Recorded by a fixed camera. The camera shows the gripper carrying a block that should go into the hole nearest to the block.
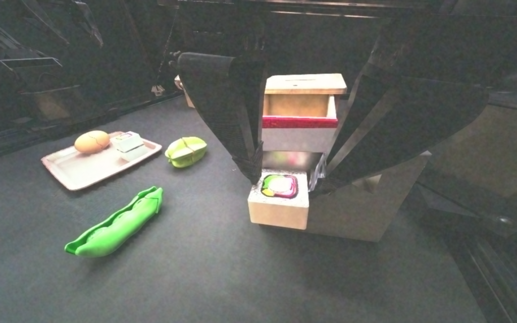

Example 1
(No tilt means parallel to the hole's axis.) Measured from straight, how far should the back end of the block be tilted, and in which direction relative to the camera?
4°, away from the camera
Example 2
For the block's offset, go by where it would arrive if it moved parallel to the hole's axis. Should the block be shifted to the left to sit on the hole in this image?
No
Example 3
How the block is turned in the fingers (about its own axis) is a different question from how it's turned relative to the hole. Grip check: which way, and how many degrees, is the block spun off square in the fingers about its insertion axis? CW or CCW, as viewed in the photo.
CCW 9°
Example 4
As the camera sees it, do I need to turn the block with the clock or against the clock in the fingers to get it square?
with
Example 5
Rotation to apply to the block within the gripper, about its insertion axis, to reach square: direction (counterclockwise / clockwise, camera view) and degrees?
clockwise, 9°
